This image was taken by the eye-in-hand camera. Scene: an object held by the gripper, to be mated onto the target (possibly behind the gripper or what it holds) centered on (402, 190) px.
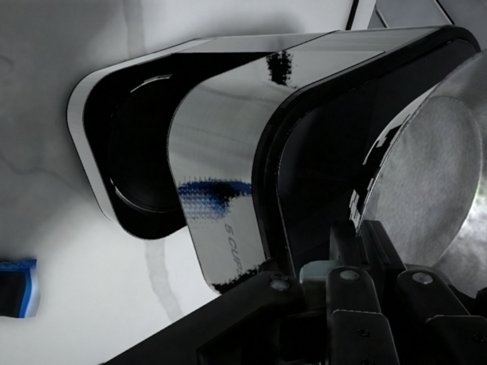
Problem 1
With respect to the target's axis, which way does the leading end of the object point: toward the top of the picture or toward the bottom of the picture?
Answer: up
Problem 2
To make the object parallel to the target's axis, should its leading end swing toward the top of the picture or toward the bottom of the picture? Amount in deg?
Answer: 6 degrees down
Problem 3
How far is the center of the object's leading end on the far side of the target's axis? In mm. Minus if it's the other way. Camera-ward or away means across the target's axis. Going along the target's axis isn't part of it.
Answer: -21.1
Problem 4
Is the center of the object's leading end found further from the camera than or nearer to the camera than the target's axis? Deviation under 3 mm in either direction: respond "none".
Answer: nearer
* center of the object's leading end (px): (416, 194)
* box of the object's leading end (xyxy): [343, 93, 476, 286]
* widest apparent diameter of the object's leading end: 205 px
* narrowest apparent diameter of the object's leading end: 114 px
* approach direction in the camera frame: [-0.60, -0.20, 0.77]
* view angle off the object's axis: 59 degrees
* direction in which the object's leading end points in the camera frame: [-0.57, -0.30, 0.76]
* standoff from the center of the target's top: 20.8 mm
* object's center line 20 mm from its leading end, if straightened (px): (460, 204)
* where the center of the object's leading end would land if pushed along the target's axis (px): (377, 184)
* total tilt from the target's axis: 6 degrees
